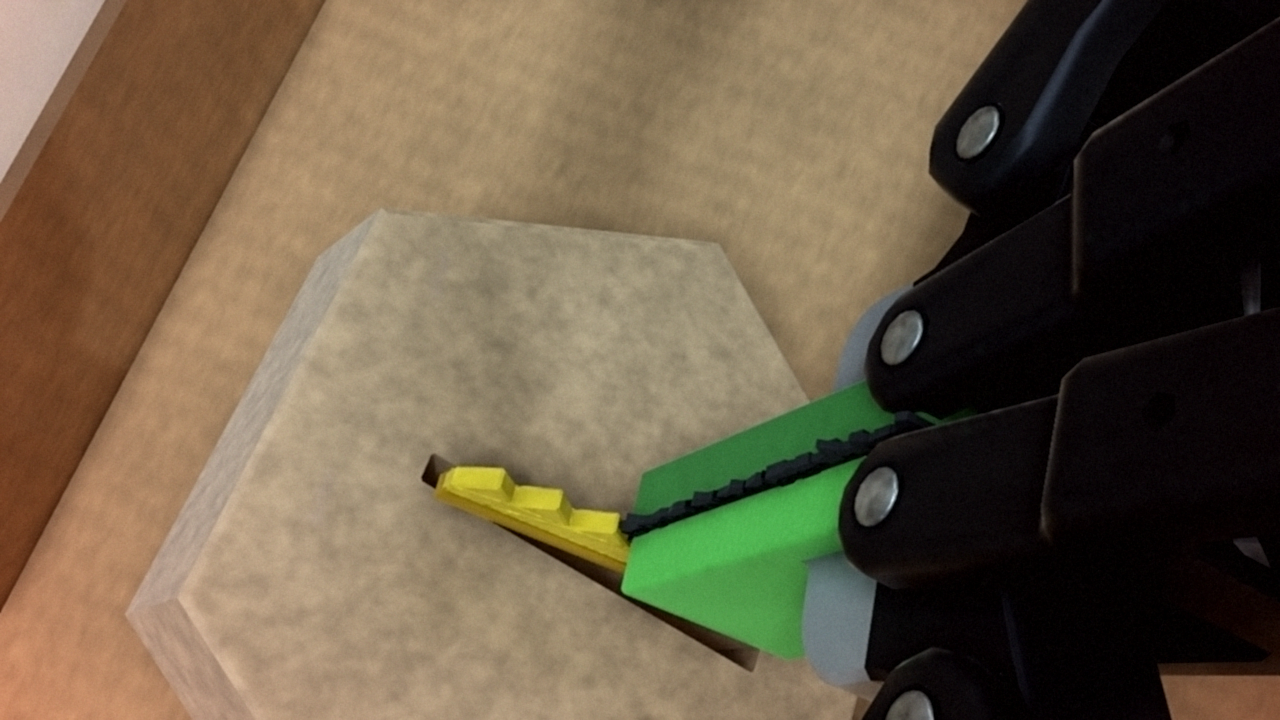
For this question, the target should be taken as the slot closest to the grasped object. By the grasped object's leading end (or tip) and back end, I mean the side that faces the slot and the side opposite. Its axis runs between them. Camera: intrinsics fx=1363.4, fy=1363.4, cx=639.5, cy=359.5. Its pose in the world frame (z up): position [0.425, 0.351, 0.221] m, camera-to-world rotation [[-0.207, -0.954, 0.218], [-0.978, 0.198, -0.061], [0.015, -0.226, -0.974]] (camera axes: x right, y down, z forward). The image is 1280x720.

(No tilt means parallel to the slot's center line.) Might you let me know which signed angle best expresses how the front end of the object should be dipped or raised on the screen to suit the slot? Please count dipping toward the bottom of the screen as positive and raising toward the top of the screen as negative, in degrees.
-4°
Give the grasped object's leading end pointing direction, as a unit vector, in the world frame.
[0.01, 0.50, -0.86]
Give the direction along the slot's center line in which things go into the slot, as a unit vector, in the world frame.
[0.07, 0.55, -0.83]
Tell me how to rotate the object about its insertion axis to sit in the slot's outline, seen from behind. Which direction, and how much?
Clockwise, 6 degrees
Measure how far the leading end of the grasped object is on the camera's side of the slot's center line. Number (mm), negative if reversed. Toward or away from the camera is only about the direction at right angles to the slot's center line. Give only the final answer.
0.4
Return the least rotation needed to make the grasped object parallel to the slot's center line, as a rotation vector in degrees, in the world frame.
[3, -3, -2]
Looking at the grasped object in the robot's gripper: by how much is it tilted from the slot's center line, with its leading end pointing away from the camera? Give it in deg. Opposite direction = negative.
3
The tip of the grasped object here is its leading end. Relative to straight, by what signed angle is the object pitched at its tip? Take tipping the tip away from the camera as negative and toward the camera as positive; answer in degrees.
-3°
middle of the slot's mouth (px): [601, 569]
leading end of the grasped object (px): [630, 564]
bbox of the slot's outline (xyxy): [419, 451, 760, 673]
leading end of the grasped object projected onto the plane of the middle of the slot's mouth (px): [598, 571]
